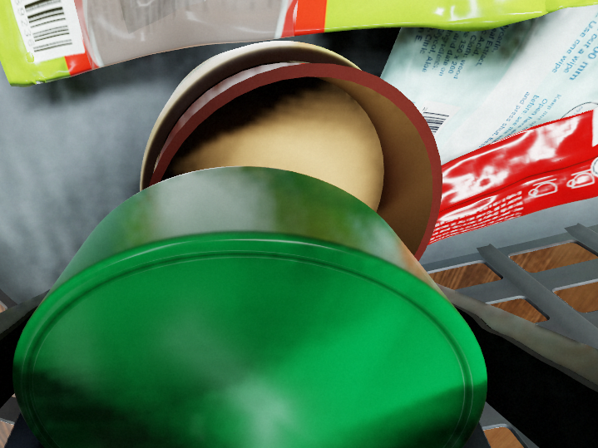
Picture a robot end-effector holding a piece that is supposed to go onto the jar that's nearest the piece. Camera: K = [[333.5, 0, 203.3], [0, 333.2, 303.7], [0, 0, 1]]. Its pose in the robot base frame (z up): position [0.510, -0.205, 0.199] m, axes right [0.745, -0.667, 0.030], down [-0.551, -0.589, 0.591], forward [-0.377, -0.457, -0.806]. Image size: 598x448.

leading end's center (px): [234, 339]
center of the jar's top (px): [287, 241]
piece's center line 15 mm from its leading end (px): [234, 402]
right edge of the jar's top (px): [443, 190]
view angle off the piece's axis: 43 degrees
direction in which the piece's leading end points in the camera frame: [0.07, -0.60, 0.79]
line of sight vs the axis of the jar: 30 degrees
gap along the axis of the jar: 12.8 mm
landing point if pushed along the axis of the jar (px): [228, 301]

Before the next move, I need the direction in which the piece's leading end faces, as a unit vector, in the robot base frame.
[0.09, -0.06, -0.99]

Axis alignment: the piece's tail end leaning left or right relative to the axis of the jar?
left

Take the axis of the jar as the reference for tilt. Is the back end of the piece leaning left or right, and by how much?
Left, 6°

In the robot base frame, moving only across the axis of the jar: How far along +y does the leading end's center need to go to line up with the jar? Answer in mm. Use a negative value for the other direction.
3.4

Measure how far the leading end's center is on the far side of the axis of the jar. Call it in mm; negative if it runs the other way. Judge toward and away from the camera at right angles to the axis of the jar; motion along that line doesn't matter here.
10.2

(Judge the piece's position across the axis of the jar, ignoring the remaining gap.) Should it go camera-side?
Yes.

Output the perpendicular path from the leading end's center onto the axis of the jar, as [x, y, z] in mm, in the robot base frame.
[18.4, 3.4, 0.0]

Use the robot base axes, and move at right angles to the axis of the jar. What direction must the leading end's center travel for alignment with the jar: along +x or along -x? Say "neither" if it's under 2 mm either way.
+x
